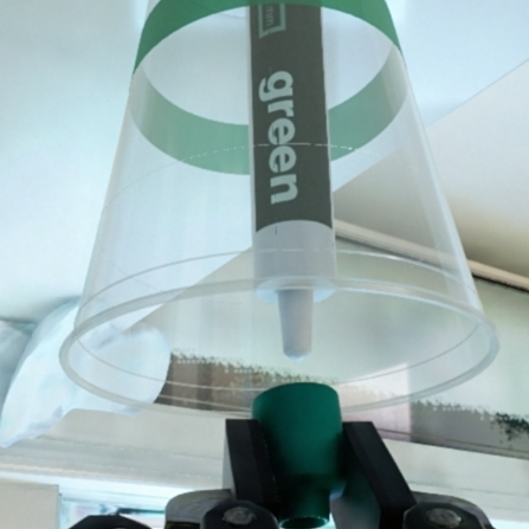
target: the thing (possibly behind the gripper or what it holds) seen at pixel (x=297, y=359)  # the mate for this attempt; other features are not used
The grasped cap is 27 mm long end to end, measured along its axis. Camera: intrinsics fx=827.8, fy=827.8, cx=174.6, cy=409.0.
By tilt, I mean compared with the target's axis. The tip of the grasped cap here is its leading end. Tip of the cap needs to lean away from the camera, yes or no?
No
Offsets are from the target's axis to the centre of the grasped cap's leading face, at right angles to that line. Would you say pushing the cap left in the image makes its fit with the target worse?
Yes
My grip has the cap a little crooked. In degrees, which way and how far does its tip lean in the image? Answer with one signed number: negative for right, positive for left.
1.8°
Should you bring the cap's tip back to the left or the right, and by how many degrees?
The right, 1.8°
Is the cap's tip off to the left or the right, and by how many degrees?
The left, 1.8°
